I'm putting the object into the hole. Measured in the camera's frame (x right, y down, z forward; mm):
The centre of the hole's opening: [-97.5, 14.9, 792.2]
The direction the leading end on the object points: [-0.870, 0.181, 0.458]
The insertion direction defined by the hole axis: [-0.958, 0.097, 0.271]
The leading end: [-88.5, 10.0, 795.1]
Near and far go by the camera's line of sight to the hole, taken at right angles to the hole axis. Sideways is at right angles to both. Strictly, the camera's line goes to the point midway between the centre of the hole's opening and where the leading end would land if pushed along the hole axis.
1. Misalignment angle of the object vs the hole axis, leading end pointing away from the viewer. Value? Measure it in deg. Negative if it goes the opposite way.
12

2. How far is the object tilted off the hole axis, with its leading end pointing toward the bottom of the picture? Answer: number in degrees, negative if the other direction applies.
5

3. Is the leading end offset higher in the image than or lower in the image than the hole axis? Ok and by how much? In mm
4.0 mm higher

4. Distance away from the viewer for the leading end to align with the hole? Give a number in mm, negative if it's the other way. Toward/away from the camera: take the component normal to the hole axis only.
-5.3
